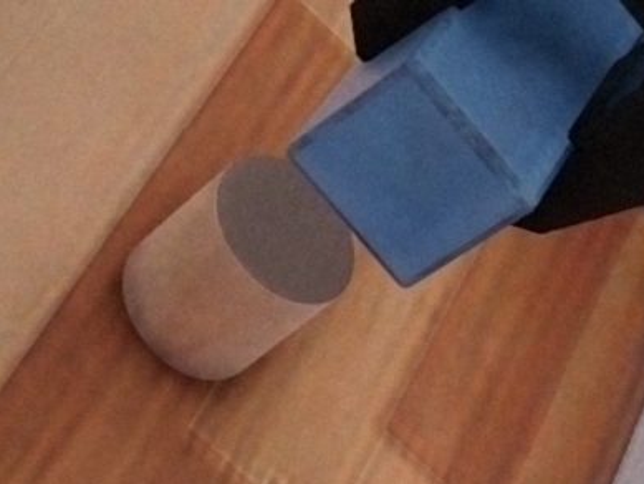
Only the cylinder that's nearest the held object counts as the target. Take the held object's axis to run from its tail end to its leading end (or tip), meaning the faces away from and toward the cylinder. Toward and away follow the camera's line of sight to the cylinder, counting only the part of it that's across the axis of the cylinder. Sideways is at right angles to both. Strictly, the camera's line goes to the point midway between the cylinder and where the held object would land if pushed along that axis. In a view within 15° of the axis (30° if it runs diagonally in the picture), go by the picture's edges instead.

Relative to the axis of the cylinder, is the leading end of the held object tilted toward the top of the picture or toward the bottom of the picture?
Up

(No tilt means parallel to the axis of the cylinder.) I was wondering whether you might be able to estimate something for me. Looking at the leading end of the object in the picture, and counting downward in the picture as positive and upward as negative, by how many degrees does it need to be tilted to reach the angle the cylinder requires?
+4°

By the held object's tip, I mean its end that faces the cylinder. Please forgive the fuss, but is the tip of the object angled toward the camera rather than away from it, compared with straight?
Yes

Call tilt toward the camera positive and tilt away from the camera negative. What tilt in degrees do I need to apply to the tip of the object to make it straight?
-2°

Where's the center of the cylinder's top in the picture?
[287, 227]

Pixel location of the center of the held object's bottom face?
[415, 125]

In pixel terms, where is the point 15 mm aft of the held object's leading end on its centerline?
[481, 80]

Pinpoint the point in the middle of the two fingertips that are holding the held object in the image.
[450, 101]

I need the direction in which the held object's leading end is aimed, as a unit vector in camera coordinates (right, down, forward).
[-0.65, 0.39, 0.65]

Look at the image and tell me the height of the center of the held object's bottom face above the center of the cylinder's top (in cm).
3.47

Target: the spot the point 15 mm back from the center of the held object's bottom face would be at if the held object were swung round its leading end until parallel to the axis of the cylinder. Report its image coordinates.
[475, 76]

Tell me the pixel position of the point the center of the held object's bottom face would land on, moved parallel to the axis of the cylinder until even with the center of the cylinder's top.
[287, 229]

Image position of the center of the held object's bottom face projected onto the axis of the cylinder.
[414, 123]

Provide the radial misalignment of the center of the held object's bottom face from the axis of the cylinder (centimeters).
0.03
